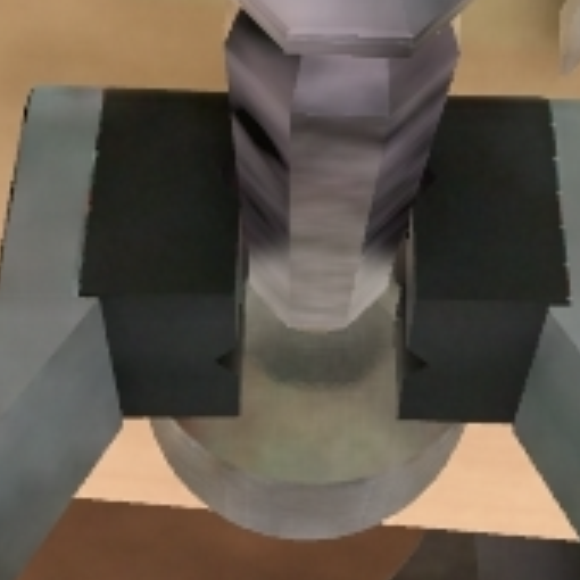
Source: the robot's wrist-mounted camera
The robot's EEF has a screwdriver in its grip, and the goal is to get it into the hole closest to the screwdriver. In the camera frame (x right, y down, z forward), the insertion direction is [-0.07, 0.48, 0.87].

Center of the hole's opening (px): [316, 293]
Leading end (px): [317, 276]
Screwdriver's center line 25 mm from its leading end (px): [324, 202]
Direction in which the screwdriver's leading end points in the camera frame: [-0.06, 0.36, 0.93]
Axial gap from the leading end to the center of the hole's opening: 3.3 mm
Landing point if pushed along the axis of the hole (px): [316, 289]
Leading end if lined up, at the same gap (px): [317, 280]
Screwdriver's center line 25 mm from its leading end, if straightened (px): [329, 157]
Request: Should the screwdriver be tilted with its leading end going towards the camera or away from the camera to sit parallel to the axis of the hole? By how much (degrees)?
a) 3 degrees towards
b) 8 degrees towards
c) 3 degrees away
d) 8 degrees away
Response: b
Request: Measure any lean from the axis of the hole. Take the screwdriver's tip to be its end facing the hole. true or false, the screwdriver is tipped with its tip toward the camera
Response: false
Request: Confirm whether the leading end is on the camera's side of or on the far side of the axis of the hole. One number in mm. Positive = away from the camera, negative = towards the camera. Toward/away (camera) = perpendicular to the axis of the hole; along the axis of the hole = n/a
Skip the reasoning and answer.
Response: 0.4
